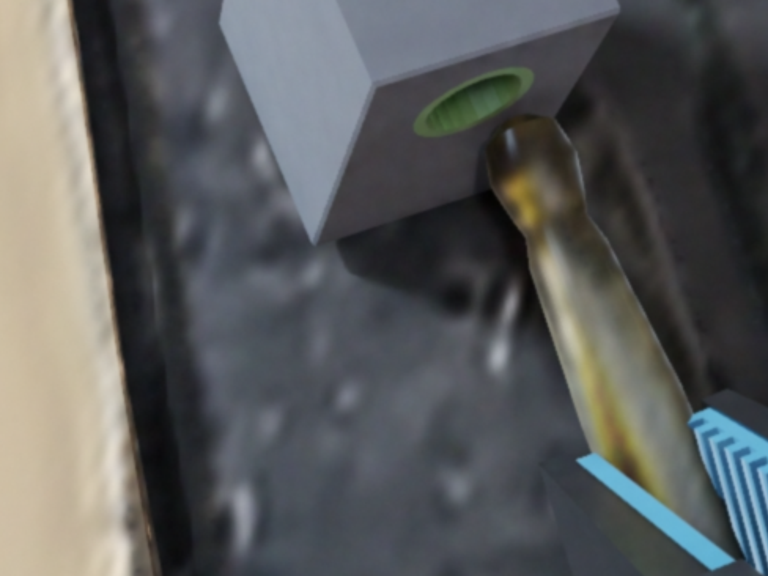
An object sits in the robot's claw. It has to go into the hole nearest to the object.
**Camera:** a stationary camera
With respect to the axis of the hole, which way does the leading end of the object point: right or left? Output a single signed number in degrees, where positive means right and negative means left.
3

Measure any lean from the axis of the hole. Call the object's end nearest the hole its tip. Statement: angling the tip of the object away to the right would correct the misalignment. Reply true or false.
false

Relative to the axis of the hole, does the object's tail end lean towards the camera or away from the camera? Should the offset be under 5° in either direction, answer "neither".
neither

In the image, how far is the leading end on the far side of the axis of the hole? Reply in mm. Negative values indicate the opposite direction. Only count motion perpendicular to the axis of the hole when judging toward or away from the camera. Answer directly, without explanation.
9

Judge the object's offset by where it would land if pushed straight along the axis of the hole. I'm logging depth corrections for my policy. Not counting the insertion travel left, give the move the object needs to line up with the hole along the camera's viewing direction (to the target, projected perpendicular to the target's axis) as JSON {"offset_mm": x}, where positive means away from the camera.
{"offset_mm": -9}
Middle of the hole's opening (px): (473, 103)
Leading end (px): (515, 122)
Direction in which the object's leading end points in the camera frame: [-0.33, -0.93, 0.17]
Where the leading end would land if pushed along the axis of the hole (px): (511, 113)
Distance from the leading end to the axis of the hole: 10 mm
